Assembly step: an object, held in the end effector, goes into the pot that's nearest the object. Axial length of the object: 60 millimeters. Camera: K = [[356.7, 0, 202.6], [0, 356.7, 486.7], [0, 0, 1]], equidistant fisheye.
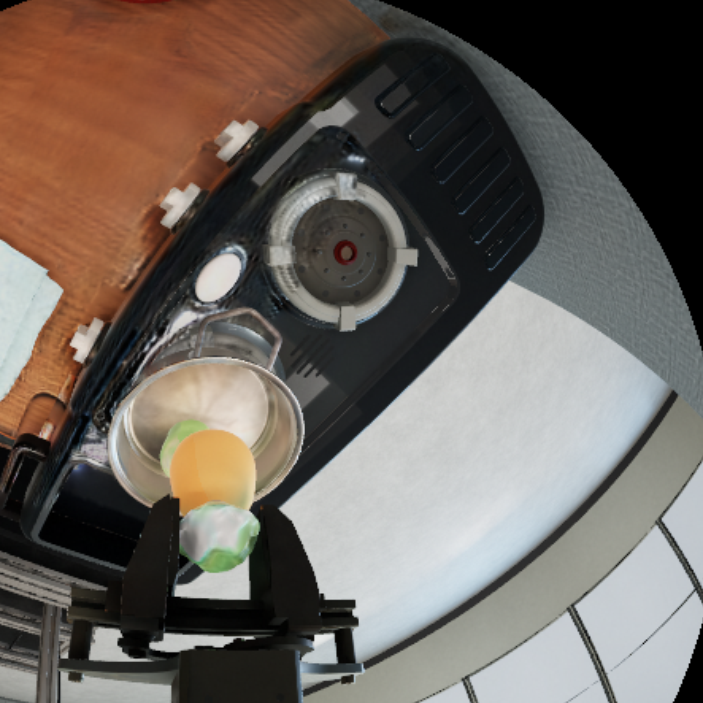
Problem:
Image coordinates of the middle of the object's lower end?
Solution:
(212, 460)

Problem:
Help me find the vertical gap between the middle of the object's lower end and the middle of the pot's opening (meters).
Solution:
0.0094

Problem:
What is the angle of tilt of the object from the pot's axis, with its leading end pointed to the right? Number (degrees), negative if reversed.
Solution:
5.7

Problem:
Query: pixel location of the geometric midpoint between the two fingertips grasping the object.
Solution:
(216, 514)

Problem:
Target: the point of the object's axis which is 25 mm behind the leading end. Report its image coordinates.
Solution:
(214, 495)

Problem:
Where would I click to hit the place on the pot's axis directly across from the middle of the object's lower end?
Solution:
(211, 462)

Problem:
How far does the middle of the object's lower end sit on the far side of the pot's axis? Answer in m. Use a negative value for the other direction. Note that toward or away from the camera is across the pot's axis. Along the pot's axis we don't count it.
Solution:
-0.0010

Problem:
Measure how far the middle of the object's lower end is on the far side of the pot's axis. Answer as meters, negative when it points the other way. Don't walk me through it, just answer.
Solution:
-0.0010

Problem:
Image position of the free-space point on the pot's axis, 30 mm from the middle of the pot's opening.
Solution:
(218, 492)

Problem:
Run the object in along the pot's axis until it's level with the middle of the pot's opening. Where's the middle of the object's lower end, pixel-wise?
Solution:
(209, 448)

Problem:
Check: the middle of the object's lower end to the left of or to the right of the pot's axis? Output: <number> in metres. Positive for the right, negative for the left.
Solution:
0.0003

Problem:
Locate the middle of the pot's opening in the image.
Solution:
(208, 450)

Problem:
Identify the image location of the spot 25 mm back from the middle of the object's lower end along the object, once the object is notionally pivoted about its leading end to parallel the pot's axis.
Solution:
(220, 497)

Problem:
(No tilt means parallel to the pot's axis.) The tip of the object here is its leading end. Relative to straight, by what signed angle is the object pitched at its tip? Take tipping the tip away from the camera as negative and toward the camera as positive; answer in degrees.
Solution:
-4.8°

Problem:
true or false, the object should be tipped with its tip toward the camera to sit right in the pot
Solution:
true
